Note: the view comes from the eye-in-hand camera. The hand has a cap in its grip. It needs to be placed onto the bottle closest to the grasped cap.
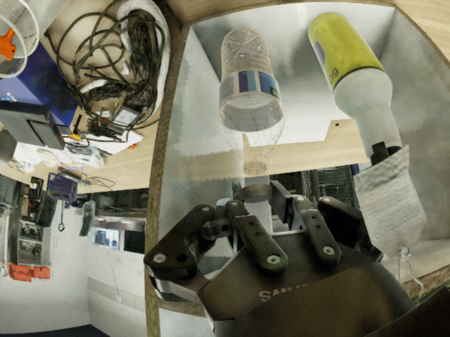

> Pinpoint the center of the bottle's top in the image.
(254, 171)

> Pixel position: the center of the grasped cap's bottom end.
(255, 188)

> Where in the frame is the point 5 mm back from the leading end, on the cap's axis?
(256, 194)

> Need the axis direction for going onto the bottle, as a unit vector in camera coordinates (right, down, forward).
[0.00, -0.94, 0.35]

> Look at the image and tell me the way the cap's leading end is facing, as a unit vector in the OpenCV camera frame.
[-0.07, -0.92, 0.40]

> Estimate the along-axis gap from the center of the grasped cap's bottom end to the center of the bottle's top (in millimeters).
15.5 mm

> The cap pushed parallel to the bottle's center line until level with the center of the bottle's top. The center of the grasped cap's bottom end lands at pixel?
(254, 171)

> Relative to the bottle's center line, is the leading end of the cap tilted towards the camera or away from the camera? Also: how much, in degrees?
Away, 2 degrees

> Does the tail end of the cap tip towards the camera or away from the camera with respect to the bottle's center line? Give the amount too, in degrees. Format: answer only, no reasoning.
Towards, 2 degrees

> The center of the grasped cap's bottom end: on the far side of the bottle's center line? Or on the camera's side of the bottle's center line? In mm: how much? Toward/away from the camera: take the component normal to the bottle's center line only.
Can't tell exactly from this view: probably between 6.0 mm to the camera's side and 5.0 mm to the far side. I'd look again from closer, or from another side.

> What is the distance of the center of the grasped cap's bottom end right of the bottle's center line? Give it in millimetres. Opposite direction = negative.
-0.1
